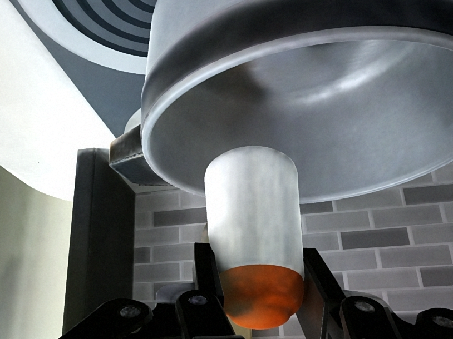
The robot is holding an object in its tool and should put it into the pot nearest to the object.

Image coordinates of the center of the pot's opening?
[309, 148]
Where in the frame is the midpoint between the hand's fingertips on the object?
[251, 270]
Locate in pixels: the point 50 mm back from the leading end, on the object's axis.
[258, 294]
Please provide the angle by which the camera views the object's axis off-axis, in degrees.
54 deg
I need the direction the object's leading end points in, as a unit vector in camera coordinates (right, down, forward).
[0.04, -0.83, 0.56]
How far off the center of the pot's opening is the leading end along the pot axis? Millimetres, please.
4.8 mm
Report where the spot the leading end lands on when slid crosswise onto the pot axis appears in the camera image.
[310, 159]
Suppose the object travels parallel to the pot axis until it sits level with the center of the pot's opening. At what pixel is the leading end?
[249, 159]
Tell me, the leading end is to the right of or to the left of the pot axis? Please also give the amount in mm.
left, 22.5 mm
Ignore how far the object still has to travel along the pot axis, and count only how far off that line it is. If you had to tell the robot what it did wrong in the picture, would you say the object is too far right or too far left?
I'd say it's too far left.
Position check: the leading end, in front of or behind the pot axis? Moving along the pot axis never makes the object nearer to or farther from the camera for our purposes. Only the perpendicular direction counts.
behind
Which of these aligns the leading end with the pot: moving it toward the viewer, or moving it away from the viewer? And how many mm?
toward, 4.0 mm
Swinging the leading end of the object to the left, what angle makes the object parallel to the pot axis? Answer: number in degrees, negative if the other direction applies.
0
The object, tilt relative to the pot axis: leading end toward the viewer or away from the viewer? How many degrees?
away, 12 deg
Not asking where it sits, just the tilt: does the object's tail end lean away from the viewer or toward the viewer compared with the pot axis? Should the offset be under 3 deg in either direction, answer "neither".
toward
